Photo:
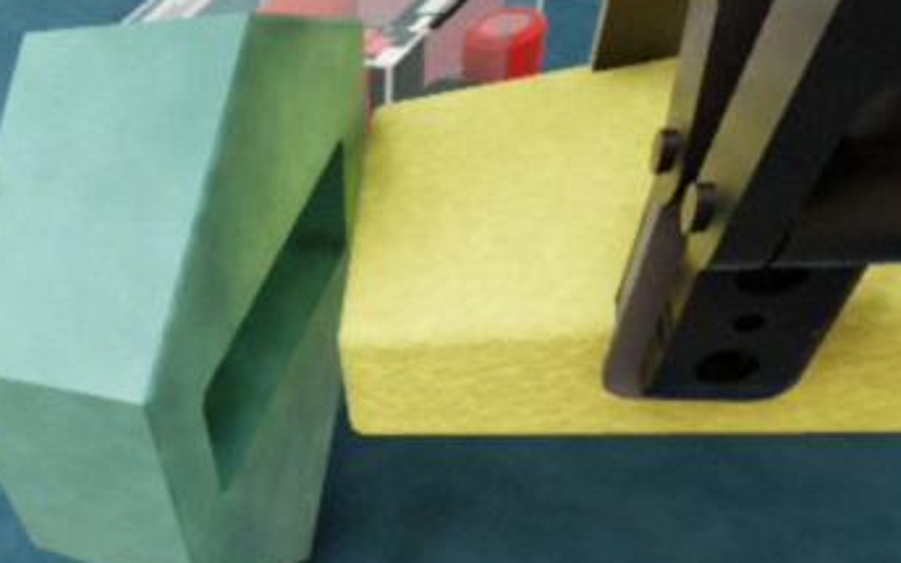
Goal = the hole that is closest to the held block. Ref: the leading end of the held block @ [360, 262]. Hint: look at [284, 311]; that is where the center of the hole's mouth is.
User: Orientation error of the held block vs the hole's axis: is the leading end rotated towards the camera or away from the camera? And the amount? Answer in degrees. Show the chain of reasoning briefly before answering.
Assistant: If it were straight, the held block would be seen about 77° from end-on
It's seen about 83° from end-on
Its tail end leans 83 - 77 = 6° away from the camera, so its leading end points towards the camera
Final answer: Towards, 6°

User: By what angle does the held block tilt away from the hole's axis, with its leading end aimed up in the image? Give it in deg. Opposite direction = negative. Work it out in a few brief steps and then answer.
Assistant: Leading end at [360, 262]
30 mm back along its center line: [543, 243]
If it were straight, that would be at [538, 276]
The difference has a component of 34.3 px up in the image
At about 5.89 px/mm, that's 34.3 / 5.89 = 5.8 mm
Its tail end leans asin(5.8 / 30) = 11° that way, so its leading end points down in the image
Final answer: -11

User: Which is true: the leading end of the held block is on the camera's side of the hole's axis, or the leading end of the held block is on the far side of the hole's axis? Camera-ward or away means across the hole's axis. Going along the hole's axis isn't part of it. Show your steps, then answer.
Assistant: Leading end at [360, 262], hole at [284, 311]
Gap along the axis ≈ 8.2 mm
Pushed straight in, it lands at [318, 259]
Its miss has a component of 23.4 px away from the camera
Scale that way ≈ 1.46 px/mm
Offset = 23.4 / 1.46 = 16.0 mm
Final answer: Far side
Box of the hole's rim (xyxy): [200, 132, 346, 500]
